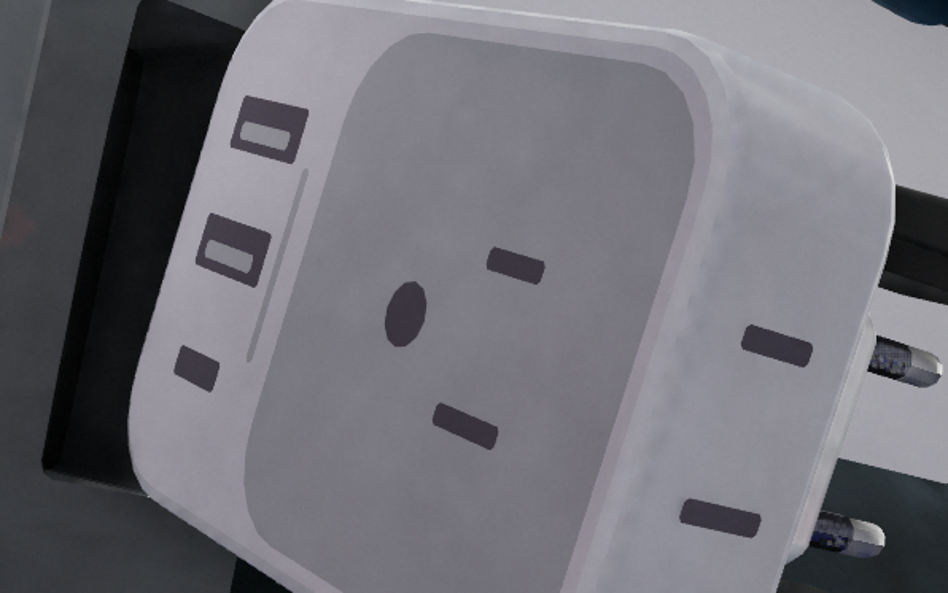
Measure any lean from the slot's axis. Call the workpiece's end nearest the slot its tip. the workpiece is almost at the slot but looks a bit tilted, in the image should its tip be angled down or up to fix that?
its tip should be angled down.
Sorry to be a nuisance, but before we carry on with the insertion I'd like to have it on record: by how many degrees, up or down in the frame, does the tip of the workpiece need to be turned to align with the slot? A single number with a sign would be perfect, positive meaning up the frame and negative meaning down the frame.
-8°
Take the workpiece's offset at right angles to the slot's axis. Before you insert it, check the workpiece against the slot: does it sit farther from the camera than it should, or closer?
Farther
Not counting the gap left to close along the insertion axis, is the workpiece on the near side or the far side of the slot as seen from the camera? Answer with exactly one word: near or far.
far
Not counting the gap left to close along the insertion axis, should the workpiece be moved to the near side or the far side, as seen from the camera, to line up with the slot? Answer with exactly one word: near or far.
near
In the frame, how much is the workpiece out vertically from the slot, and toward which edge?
1.2 mm, toward the top edge
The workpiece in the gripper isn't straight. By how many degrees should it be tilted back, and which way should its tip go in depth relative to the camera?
8°, tip toward the camera
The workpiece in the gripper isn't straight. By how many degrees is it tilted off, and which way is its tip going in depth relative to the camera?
8°, tip away from the camera
